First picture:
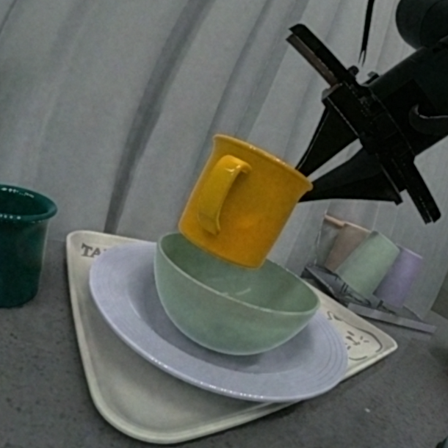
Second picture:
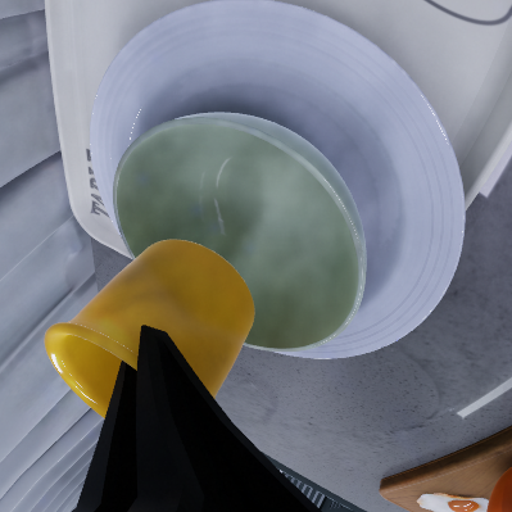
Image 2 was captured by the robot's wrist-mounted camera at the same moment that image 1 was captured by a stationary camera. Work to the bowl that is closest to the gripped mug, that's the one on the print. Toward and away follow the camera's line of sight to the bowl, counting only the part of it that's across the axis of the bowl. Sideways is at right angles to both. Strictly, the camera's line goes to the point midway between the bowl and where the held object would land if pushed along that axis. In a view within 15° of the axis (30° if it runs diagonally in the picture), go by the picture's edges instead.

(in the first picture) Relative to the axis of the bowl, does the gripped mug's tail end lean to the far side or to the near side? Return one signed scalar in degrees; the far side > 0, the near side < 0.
1
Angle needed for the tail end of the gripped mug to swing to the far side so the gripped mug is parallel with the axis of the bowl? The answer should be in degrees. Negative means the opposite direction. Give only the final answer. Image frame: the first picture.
-1
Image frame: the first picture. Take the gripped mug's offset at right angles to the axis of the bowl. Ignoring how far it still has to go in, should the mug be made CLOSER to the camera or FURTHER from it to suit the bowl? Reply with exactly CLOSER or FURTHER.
FURTHER
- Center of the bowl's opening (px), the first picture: (241, 266)
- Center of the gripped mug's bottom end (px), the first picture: (219, 246)
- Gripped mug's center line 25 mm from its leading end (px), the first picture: (234, 216)
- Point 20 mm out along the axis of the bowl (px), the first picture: (250, 243)
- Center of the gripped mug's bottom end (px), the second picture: (194, 293)
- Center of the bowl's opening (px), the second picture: (222, 255)
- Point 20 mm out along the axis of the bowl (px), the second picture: (201, 281)
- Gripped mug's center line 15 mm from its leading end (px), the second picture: (180, 312)
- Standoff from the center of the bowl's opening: 11.6 mm
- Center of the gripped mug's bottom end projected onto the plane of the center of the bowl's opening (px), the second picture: (206, 279)
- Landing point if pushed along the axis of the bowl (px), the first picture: (214, 260)
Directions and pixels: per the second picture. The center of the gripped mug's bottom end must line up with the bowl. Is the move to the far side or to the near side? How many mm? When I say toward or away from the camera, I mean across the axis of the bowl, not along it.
Near side, 24.2 mm
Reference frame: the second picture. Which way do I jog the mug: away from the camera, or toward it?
toward
